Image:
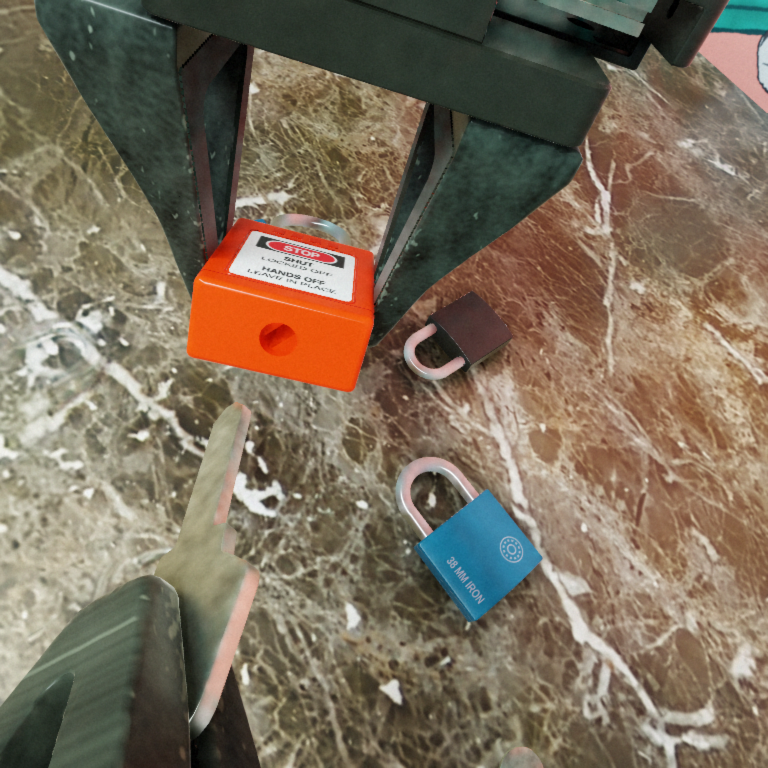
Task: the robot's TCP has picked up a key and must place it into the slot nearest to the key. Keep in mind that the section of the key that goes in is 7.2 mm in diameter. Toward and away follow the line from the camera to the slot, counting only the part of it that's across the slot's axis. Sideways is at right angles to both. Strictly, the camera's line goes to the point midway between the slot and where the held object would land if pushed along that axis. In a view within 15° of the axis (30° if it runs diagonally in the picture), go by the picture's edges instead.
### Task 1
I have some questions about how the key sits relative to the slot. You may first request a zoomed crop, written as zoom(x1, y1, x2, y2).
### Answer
zoom(90, 250, 410, 570)
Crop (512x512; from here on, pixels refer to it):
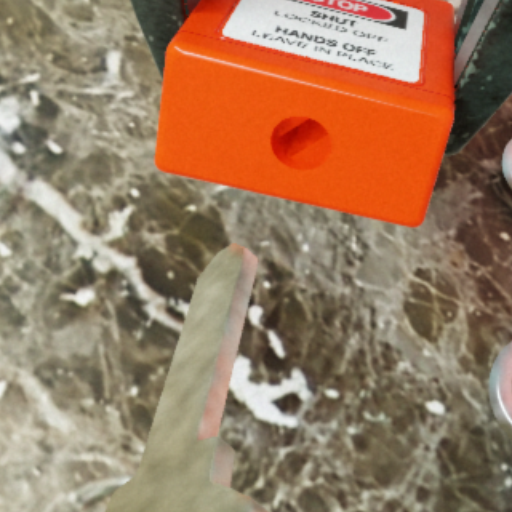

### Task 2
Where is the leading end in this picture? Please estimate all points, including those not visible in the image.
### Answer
(232, 252)

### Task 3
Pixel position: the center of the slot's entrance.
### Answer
(301, 143)

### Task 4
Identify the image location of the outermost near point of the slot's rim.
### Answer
(310, 117)

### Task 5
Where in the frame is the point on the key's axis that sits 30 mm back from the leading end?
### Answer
(172, 474)

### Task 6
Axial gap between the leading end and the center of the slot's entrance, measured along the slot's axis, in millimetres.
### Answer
28.3 mm

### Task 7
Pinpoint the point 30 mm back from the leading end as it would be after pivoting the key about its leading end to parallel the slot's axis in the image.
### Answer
(158, 456)

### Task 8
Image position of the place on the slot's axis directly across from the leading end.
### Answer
(265, 260)

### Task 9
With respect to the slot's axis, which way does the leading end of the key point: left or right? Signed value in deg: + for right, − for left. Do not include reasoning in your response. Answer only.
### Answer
-3

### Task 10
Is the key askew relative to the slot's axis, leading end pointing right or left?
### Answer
left

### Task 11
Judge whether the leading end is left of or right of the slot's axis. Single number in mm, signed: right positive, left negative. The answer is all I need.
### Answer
-3.7

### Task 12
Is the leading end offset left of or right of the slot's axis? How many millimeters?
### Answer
left, 3.7 mm

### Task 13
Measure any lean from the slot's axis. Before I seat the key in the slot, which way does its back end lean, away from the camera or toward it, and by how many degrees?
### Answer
Away from the camera, by 4 degrees.

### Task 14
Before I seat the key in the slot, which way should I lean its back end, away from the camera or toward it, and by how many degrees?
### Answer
Toward the camera, by 4 degrees.

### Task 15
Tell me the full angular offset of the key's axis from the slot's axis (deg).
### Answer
5°
